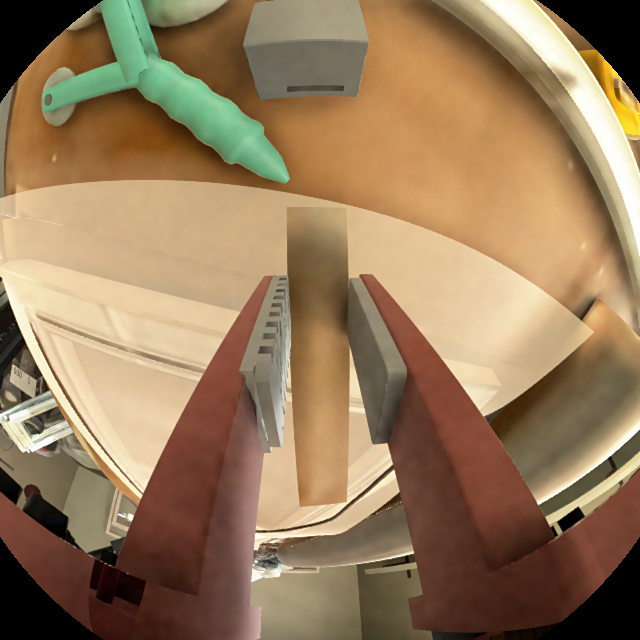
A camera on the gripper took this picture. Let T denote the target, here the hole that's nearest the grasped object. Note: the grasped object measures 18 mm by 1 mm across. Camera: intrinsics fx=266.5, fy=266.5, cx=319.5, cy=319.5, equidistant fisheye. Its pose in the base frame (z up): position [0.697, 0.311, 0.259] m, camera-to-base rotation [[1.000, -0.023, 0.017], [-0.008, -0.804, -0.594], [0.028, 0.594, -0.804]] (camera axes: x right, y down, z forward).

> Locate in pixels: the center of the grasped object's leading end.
x=316, y=207
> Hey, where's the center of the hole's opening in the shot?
x=315, y=88
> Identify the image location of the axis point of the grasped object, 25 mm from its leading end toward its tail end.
x=318, y=289
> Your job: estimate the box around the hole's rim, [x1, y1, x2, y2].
[285, 85, 344, 92]
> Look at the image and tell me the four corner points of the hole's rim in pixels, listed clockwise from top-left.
x=285, y=86, x=344, y=85, x=343, y=91, x=286, y=92
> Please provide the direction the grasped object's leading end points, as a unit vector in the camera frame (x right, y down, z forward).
[-0.02, -1.00, -0.08]
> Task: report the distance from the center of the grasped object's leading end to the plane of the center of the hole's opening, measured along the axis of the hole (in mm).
47.6
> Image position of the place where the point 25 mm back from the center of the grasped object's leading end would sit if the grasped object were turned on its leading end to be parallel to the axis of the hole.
x=318, y=289
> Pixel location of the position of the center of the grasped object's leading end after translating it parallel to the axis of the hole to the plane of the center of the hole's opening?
x=314, y=94
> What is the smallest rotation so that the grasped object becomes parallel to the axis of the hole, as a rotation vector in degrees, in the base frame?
[0, 0, 0]
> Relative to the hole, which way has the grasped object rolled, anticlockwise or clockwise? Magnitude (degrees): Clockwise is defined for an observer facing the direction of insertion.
7° clockwise
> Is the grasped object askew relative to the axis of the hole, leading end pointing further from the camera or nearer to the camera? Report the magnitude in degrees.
0°
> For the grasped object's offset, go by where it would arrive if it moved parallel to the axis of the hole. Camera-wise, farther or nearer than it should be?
Farther
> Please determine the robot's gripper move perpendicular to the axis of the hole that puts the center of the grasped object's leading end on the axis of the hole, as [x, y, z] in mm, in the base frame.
[0.2, 1.8, 2.9]
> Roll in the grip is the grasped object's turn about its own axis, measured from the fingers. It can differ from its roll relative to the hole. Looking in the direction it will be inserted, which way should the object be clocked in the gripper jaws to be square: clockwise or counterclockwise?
Counterclockwise
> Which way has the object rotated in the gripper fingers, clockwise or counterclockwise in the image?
Clockwise
